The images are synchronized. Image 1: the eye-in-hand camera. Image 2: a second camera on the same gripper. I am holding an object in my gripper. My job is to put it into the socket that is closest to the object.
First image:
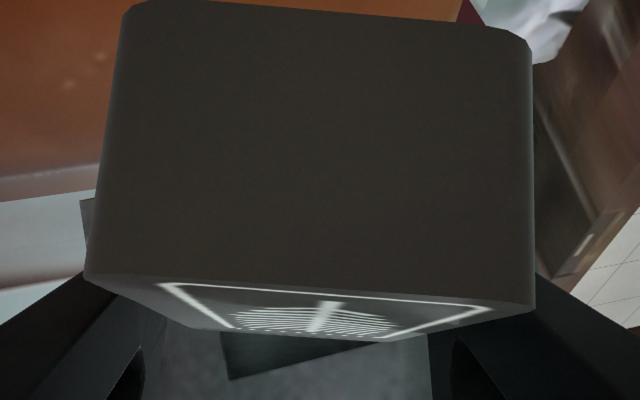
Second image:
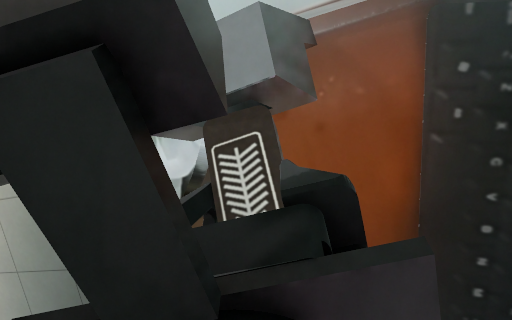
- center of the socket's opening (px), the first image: (317, 285)
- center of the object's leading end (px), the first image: (295, 275)
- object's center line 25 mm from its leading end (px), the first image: (298, 253)
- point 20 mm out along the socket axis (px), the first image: (327, 255)
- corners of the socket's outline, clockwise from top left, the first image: (199, 243), (396, 200), (436, 327), (228, 381)
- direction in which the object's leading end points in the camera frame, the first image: [-0.05, 0.24, 0.97]
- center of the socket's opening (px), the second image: (229, 115)
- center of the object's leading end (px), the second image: (238, 119)
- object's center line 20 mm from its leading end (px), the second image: (246, 155)
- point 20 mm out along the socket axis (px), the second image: (237, 152)
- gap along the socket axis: 2.9 mm
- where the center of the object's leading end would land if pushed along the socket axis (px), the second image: (237, 113)
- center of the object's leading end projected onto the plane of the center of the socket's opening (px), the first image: (295, 279)
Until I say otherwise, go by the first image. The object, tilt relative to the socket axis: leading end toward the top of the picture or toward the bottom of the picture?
up
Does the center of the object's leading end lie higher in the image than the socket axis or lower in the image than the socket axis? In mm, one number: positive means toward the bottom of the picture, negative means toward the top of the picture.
-1.0
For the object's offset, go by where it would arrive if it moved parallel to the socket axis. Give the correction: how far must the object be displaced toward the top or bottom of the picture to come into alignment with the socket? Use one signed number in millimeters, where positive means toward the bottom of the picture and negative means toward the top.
+1.0 mm
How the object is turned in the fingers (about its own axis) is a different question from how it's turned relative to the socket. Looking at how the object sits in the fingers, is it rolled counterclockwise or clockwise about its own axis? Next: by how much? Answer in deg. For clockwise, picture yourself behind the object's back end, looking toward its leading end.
clockwise, 1 degree
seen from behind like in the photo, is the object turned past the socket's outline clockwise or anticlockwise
clockwise
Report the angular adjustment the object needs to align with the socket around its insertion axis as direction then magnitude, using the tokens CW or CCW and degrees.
CCW 18
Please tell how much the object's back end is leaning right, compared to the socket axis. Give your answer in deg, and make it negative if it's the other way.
-2
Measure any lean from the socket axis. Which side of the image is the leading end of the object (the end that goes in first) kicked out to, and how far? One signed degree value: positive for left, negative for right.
-2°
